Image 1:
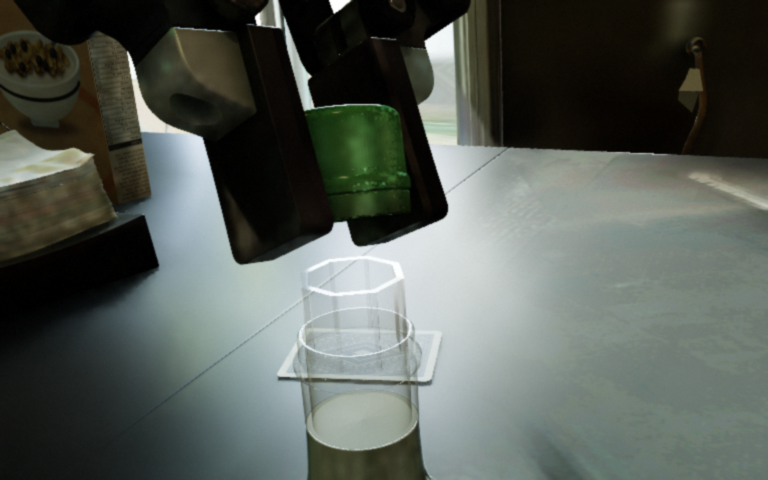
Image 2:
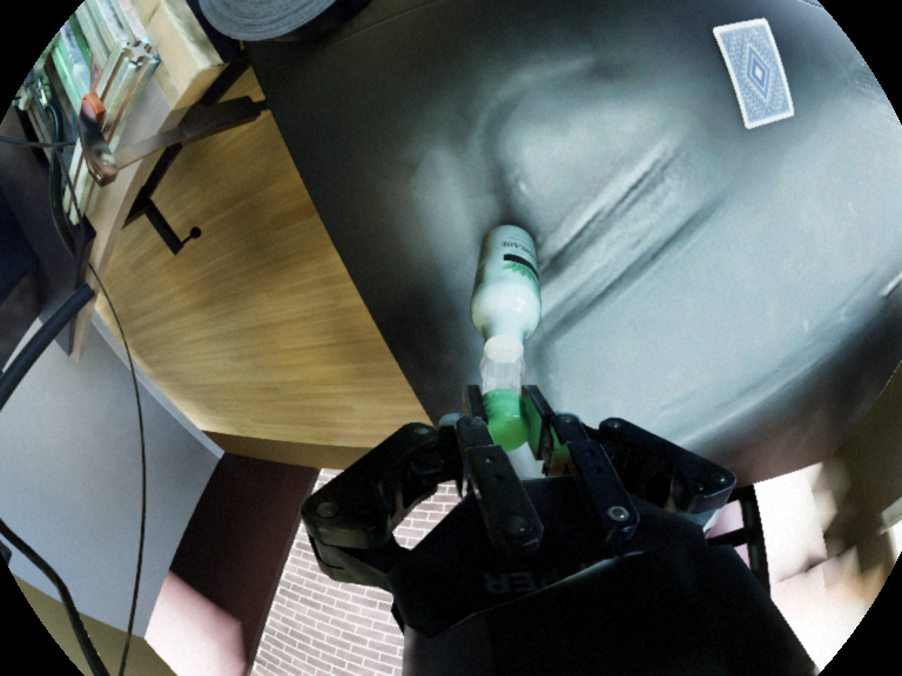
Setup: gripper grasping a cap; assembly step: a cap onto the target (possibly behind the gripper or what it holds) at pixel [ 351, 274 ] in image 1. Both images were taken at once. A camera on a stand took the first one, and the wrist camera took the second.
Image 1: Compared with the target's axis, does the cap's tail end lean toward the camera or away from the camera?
away
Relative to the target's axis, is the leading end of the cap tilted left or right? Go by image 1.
right
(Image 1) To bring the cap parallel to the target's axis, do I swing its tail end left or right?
right
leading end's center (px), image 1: (344, 220)
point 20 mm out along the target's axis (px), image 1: (343, 173)
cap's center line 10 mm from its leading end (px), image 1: (338, 167)
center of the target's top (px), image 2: (500, 391)
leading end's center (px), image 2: (499, 408)
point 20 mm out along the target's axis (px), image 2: (498, 423)
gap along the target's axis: 11.0 mm
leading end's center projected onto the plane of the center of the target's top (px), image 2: (500, 391)
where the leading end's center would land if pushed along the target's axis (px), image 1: (348, 275)
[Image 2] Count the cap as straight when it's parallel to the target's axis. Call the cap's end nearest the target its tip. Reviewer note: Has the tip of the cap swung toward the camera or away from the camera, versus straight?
The tip has swung 14° away from the camera.
